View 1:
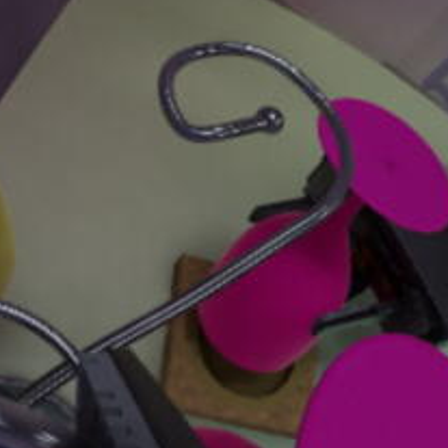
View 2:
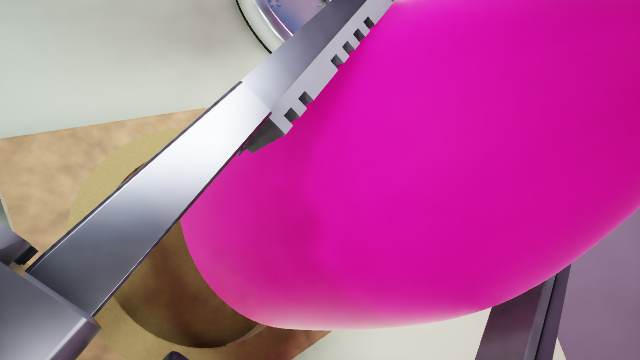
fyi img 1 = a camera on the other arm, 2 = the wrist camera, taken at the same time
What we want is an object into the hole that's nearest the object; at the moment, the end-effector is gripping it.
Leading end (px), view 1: (253, 315)
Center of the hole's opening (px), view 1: (248, 342)
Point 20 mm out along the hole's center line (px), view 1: (260, 335)
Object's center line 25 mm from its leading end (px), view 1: (268, 299)
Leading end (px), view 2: (294, 205)
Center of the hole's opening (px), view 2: (213, 238)
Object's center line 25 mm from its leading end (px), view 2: (340, 188)
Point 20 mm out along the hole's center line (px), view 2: (231, 223)
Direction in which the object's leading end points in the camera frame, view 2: [-0.59, 0.25, 0.76]
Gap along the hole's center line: 39.9 mm
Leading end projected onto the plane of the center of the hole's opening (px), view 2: (249, 237)
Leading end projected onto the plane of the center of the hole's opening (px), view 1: (231, 331)
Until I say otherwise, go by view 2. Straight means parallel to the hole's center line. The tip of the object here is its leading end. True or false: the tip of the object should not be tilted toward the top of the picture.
True
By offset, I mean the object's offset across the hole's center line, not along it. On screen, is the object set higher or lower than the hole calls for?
higher
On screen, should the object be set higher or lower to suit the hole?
lower
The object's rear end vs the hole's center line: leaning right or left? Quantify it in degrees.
5° right
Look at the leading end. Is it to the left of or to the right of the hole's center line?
Right
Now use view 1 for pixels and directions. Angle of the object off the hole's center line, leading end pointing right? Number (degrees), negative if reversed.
-1
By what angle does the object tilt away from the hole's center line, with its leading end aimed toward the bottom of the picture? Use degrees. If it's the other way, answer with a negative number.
9
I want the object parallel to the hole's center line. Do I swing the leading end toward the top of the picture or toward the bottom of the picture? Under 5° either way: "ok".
Up
